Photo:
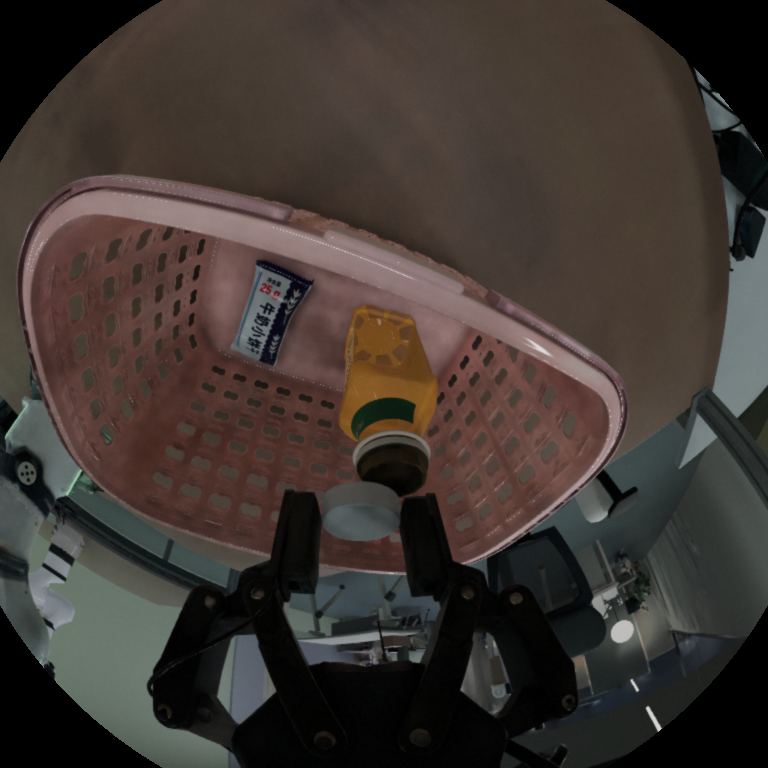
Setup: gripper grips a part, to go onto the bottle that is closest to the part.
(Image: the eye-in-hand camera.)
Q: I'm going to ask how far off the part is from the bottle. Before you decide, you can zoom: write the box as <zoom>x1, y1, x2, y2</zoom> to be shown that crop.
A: <zoom>240, 370, 490, 620</zoom>
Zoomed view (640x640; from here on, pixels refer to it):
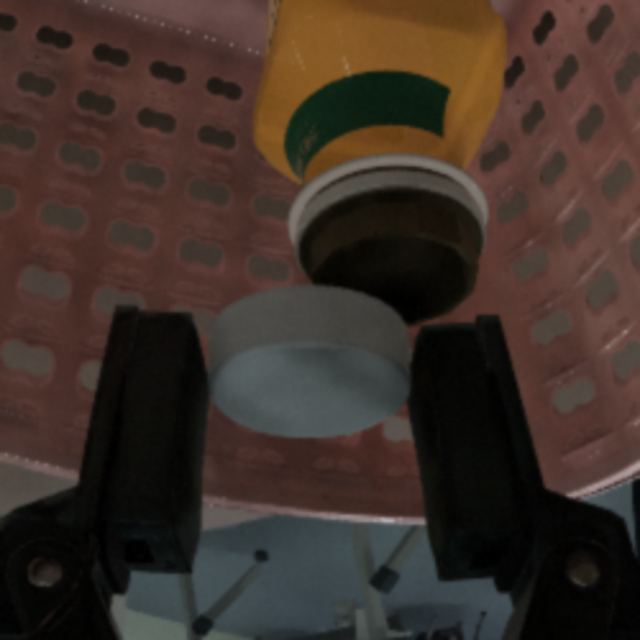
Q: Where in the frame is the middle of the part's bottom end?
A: (308, 341)
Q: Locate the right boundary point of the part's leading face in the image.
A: (407, 336)
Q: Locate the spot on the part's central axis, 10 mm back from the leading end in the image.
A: (309, 385)
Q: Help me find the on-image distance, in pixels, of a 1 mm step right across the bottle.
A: 5.1
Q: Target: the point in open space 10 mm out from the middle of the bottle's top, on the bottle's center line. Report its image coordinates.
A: (398, 327)
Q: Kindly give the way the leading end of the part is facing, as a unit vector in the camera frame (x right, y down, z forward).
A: [-0.07, -0.58, 0.81]
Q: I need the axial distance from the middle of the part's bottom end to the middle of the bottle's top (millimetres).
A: 8.6
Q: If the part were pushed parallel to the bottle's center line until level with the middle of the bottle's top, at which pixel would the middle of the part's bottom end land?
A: (308, 305)
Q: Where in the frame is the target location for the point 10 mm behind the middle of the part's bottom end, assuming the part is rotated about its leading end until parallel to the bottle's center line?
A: (308, 385)
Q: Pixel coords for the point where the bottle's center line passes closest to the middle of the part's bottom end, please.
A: (398, 321)
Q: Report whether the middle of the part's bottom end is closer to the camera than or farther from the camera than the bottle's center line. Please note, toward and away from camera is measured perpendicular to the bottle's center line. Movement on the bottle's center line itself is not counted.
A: farther
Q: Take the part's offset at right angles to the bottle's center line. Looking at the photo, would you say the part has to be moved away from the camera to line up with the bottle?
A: No
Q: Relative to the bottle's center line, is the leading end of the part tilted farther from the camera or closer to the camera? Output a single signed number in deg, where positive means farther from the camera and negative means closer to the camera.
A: 1.1
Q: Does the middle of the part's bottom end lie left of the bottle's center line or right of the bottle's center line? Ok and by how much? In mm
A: 17.5 mm left
